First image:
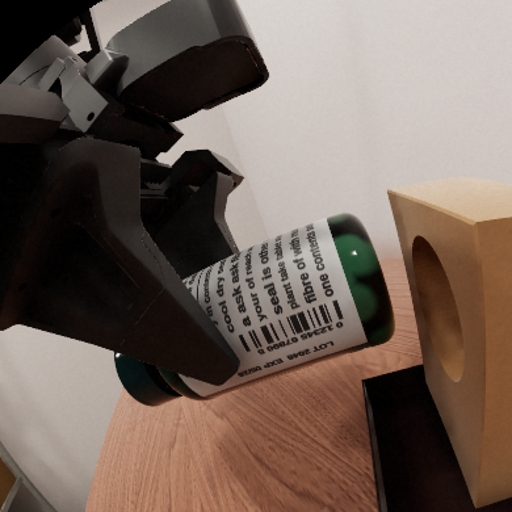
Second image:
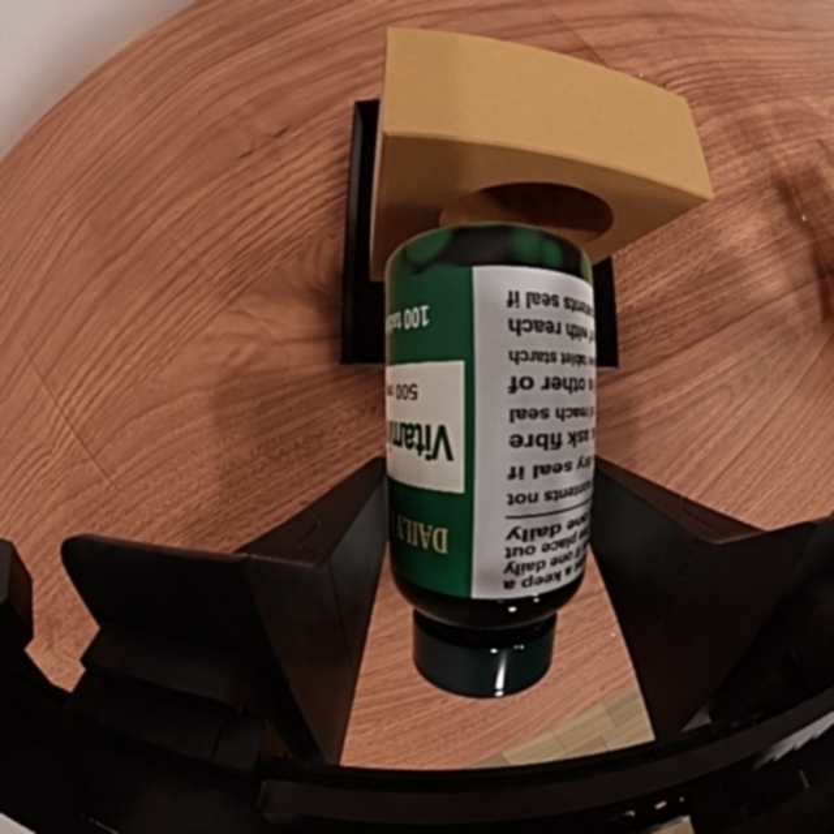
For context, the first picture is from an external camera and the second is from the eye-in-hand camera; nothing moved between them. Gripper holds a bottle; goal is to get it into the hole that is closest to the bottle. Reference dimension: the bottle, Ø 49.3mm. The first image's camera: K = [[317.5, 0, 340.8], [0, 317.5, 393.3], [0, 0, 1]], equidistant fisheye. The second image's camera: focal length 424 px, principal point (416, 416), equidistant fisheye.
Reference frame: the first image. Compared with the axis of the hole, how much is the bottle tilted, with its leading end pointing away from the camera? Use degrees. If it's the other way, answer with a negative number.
0
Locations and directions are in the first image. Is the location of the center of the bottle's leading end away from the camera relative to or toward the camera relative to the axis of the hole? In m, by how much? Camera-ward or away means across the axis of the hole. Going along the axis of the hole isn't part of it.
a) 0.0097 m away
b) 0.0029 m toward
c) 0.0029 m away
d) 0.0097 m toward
a
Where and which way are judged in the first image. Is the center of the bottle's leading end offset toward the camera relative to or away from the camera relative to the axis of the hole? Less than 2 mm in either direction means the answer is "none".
Away
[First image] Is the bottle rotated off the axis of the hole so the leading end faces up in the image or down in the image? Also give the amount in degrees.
2° up
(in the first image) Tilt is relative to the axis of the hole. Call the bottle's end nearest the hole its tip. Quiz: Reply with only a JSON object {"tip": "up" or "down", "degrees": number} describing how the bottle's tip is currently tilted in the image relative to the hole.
{"tip": "up", "degrees": 2}
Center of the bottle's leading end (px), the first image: (378, 273)
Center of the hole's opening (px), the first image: (435, 309)
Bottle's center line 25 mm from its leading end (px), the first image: (311, 294)
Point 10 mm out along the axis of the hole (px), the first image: (407, 316)
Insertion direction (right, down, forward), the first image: [0.96, -0.26, -0.13]
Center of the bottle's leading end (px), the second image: (487, 252)
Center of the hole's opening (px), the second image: (526, 223)
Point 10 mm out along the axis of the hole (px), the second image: (529, 255)
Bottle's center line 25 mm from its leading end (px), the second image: (490, 353)
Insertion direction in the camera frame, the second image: [0.00, -1.00, -0.03]
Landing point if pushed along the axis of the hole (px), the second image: (484, 200)
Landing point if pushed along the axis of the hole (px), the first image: (417, 263)
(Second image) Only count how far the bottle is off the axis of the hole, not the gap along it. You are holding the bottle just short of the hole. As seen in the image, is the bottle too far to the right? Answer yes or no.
No
